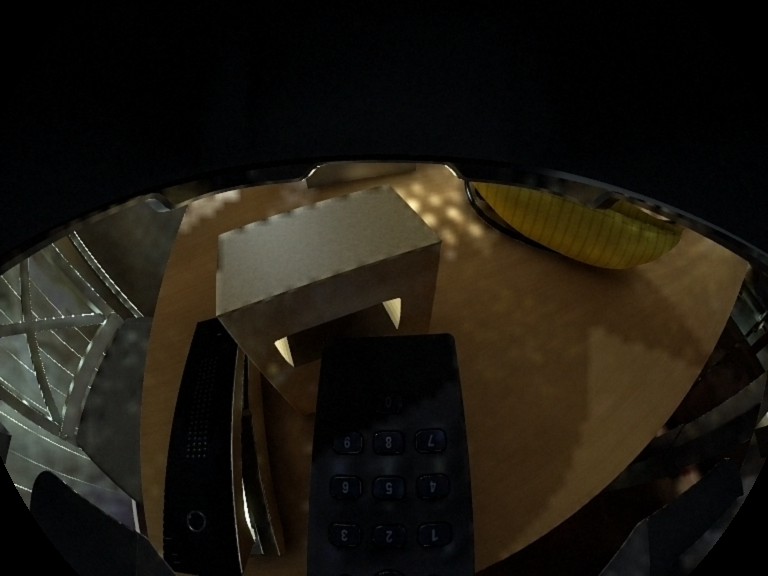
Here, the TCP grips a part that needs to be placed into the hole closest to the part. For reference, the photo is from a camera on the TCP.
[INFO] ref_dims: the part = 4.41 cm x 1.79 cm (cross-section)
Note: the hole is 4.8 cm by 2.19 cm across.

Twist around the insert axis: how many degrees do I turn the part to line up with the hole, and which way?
2°, clockwise
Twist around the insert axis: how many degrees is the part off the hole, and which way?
2°, counterclockwise
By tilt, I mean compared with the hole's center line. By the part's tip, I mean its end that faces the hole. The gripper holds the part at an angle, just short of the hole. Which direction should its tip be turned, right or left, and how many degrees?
Left, 23 degrees
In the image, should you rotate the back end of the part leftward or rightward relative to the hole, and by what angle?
Rightward, 23°
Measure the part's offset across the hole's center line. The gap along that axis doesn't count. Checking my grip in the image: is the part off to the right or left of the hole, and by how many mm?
Right, 14 mm
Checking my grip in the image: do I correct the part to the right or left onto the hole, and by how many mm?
Left, 14 mm
